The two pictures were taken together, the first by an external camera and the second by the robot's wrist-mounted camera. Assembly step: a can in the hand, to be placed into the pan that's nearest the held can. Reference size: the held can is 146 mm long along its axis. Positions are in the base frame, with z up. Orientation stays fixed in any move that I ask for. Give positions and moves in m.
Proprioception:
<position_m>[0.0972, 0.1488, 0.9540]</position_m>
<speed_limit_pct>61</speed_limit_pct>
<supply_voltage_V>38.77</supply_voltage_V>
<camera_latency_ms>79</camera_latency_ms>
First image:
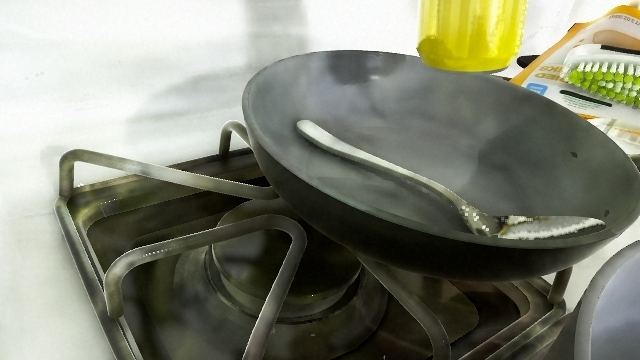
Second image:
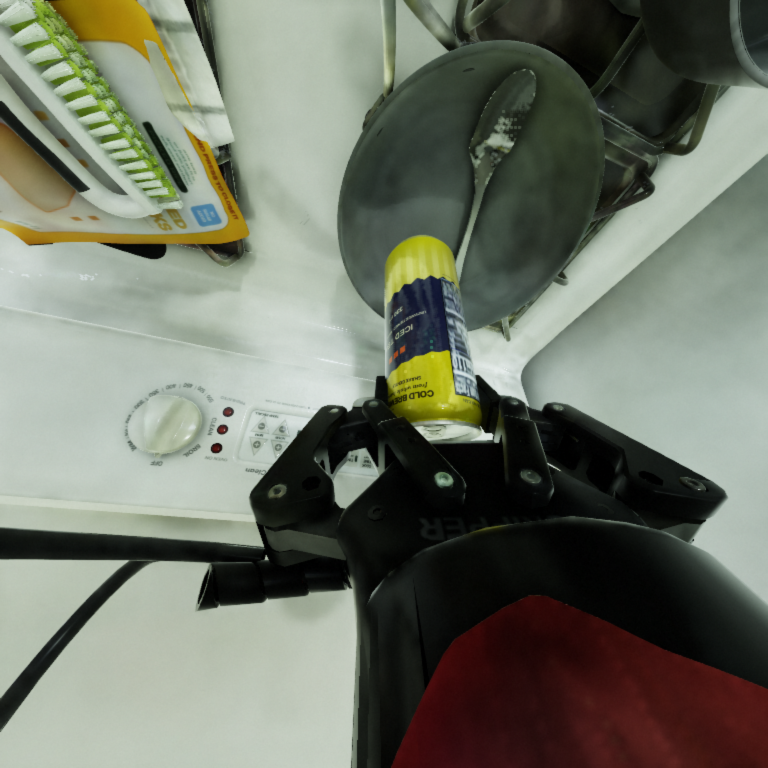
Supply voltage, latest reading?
38.77 V
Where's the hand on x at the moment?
0.0972 m
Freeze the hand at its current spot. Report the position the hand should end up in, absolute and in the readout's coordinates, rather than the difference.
[0.0972, 0.1488, 0.9540]
